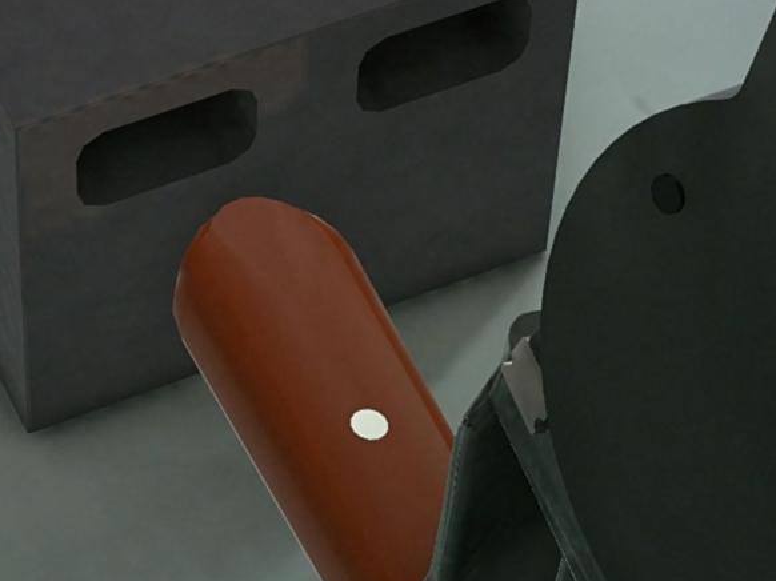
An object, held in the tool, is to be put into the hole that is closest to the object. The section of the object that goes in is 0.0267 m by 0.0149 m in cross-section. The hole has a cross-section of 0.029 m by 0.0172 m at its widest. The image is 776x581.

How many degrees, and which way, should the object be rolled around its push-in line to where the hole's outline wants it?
9° counterclockwise.

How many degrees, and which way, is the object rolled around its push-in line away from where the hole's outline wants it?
9° clockwise.

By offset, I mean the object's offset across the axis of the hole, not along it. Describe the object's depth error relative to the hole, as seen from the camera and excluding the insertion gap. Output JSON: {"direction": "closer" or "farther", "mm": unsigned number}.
{"direction": "closer", "mm": 2.9}

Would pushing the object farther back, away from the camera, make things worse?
No

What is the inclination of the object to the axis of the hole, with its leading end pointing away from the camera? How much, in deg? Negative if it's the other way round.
-1

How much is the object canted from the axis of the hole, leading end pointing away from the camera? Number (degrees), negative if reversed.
-1
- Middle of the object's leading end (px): (232,232)
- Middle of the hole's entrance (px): (167,147)
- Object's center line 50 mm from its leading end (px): (381,498)
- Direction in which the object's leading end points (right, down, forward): [-0.41, -0.73, 0.55]
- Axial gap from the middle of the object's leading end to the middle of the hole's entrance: 20.7 mm
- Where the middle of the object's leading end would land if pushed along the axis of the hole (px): (174,130)
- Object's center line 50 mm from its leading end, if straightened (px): (382,495)
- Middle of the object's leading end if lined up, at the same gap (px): (224,249)
